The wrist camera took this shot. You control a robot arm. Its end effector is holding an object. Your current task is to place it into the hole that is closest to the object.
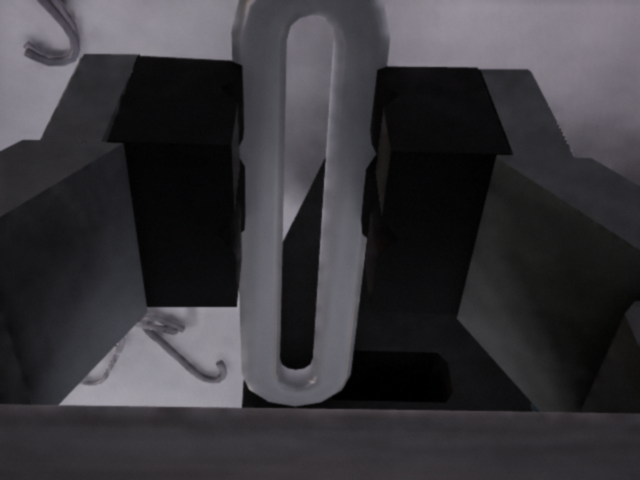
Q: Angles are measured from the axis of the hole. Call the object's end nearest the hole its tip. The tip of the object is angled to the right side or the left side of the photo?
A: It is angled to the right side.
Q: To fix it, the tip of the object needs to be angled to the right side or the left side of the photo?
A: It needs to be angled to the left side.
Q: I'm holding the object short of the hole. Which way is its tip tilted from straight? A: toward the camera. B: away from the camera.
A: A
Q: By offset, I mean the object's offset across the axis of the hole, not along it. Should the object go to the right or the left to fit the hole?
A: It should go to the right.
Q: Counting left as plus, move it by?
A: -12 mm
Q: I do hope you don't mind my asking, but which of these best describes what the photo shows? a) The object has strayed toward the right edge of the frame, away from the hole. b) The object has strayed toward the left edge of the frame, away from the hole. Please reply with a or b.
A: b
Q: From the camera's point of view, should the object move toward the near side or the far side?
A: Toward the far side.
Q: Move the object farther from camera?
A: Yes
